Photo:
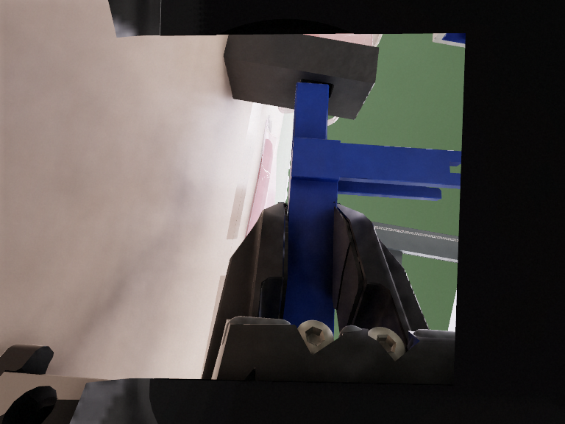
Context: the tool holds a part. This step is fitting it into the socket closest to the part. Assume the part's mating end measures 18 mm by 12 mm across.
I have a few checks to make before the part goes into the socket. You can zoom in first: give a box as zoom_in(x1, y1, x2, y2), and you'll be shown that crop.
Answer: zoom_in(220, 20, 400, 200)
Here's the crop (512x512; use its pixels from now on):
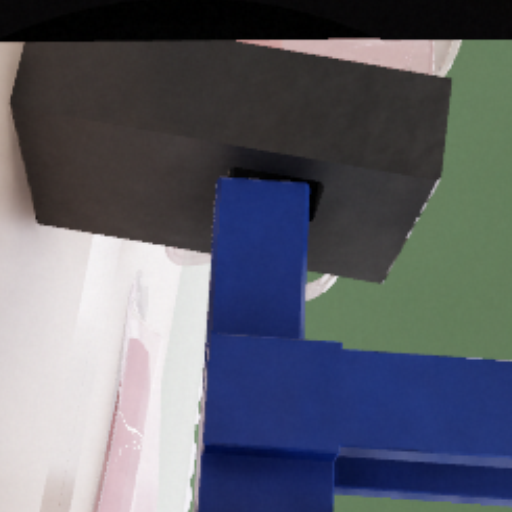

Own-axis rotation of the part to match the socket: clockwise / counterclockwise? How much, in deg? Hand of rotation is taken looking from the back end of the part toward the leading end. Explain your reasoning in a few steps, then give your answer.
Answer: Across its leading end, its midline runs from [215, 193] to [305, 199]
Matched to the socket, that would run from [215, 192] to [305, 200]
So it's rolled about 2° counterclockwise
Answer: Clockwise, 2 degrees

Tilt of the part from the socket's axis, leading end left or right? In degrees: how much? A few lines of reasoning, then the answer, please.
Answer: Leading end at [260, 196]
50 mm back along its center line: [248, 432]
If it were straight, that would be at [221, 431]
The difference has a component of 26.2 px right
At about 5.4 px/mm, that's 26.2 / 5.4 = 4.9 mm
Its back end leans asin(4.9 / 50) = 6° that way, so its leading end points left
Answer: Left, 6 degrees

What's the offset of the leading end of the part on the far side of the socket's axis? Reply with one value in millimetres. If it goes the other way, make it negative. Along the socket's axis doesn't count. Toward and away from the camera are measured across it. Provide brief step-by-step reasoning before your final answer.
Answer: Leading end at [260, 196], socket at [272, 195]
Gap along the axis ≈ 3.5 mm
Pushed straight in, it lands at [262, 181]
Its miss has a component of 12.7 px towards the camera
Scale that way ≈ 3.29 px/mm
Offset = 12.7 / 3.29 = 3.9 mm
Answer: -3.9

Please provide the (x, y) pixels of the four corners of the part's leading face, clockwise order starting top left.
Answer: [217, 173], [310, 179], [300, 219], [213, 213]

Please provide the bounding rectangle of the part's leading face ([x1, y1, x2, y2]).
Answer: [213, 173, 310, 219]

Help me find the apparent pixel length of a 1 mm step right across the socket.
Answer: 4.9

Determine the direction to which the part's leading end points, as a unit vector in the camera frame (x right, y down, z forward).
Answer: [0.07, -0.97, 0.23]

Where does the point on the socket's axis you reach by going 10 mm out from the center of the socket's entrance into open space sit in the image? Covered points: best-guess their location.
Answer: [265, 238]

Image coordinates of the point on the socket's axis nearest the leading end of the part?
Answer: [269, 210]
